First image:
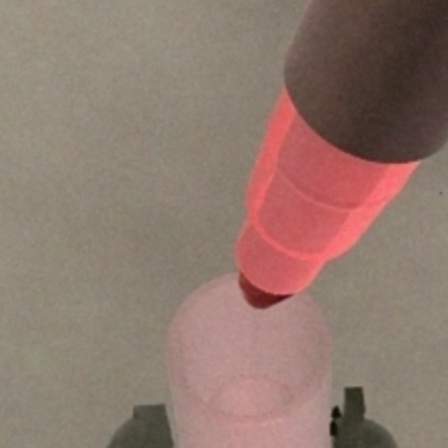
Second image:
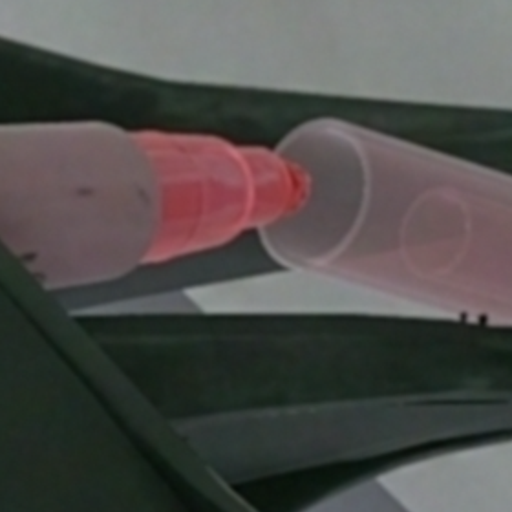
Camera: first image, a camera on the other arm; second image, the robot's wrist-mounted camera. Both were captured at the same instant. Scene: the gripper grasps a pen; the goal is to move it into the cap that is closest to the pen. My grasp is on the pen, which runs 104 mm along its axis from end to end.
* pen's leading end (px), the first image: [256, 300]
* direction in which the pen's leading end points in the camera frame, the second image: [0.65, -0.08, 0.75]
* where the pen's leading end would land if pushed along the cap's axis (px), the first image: [257, 320]

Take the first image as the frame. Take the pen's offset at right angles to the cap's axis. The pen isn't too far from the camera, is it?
Yes, it is.

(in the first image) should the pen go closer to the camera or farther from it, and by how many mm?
closer to the camera, 2.1 mm
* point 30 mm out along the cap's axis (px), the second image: [41, 109]
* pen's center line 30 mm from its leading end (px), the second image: [67, 208]
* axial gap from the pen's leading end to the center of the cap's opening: 3.8 mm

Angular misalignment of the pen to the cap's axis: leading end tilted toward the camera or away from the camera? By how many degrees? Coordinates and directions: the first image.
toward, 5°

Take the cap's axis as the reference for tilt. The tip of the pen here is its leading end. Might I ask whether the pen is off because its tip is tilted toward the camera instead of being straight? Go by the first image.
Yes
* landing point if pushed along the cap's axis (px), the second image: [333, 195]
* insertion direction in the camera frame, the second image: [0.76, 0.19, 0.63]
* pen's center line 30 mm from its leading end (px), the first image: [398, 51]
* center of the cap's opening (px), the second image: [312, 194]
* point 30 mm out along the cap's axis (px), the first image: [234, 148]
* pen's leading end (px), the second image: [301, 185]

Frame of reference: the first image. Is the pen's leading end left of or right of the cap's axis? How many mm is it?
right, 0.8 mm

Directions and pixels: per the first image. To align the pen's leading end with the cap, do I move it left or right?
left
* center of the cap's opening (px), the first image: [248, 346]

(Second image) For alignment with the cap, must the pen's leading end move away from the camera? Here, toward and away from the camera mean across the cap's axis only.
yes
